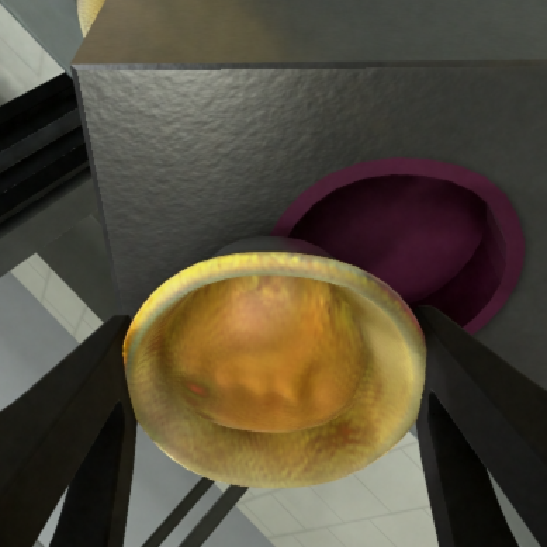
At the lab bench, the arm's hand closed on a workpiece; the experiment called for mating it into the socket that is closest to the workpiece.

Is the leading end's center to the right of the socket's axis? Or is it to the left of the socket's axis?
Left
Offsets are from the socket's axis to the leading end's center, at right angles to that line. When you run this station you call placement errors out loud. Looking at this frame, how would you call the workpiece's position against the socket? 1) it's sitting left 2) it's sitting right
1
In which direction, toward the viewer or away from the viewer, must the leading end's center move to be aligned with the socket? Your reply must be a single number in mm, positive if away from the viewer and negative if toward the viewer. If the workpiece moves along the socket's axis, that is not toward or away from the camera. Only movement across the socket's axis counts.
0
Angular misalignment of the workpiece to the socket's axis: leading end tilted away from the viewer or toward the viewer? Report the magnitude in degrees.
Away, 5°
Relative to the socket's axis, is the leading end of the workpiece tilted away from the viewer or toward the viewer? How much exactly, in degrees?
Away, 5°
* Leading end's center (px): (270, 303)
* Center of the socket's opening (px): (389, 274)
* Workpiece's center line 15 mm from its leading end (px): (272, 353)
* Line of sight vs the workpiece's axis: 36°
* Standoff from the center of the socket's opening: 4 mm
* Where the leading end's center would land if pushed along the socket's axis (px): (269, 290)
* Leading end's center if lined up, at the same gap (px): (392, 287)
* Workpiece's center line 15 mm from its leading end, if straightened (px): (271, 359)
